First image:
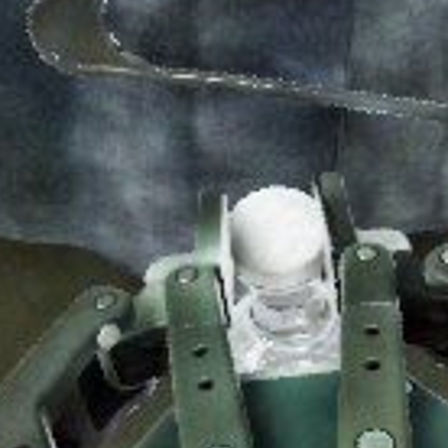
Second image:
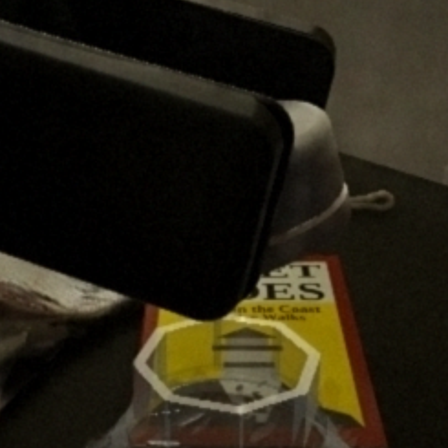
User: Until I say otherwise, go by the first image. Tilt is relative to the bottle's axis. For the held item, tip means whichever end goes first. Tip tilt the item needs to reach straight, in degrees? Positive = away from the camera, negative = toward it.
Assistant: -15°

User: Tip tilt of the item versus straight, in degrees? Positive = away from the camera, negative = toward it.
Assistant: +15°

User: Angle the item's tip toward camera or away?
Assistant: toward
